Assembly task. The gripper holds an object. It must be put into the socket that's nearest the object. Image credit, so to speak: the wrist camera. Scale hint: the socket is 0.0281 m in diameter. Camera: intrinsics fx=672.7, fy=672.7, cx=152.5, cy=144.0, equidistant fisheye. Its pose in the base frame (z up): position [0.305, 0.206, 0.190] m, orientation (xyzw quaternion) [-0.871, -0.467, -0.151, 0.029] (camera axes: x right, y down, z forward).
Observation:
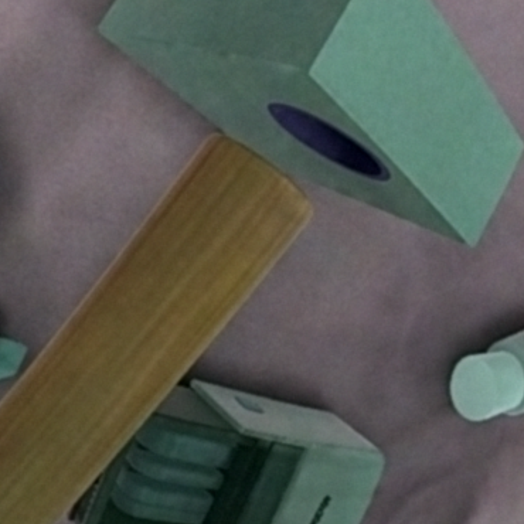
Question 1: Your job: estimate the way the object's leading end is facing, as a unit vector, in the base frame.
[-0.31, 0.95, 0.04]

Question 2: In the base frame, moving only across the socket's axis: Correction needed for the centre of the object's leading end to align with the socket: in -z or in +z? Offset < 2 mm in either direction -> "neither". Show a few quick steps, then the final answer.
Move right ≈ 8.9 mm, along [0.81, 0.34, 0.47]
Move away from the camera ≈ 12.5 mm, along [0.43, 0.18, -0.88]
z: 8.9 × 0.47 + 12.5 × -0.88 = -6.8 mm
=> -z

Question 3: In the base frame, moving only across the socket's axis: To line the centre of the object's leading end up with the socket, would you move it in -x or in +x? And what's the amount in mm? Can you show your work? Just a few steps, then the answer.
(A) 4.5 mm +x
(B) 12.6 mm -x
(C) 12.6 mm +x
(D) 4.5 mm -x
Move right ≈ 8.9 mm, along [0.81, 0.34, 0.47]
Move away from the camera ≈ 12.5 mm, along [0.43, 0.18, -0.88]
x: 8.9 × 0.81 + 12.5 × 0.43 = 12.6 mm
=> C

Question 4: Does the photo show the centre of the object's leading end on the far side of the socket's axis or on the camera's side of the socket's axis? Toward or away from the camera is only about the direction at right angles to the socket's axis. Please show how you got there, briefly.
Leading end at (265, 169), socket at (328, 143)
Gap along the axis ≈ 14.7 mm
Pushed straight in, it lands at (300, 110)
Its miss has a component of 13.2 px towards the camera
Scale that way ≈ 1.06 px/mm
Offset = 13.2 / 1.06 = 12.5 mm
=> camera's side

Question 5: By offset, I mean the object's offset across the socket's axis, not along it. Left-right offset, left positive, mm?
8.9 mm

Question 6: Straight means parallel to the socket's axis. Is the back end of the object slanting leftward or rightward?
It slants leftward.

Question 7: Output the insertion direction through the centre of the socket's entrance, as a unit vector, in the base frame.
[-0.39, 0.92, 0.00]
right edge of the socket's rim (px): (380, 175)
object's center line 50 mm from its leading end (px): (115, 358)
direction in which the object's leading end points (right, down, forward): [0.62, -0.78, 0.07]
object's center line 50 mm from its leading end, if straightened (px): (135, 372)
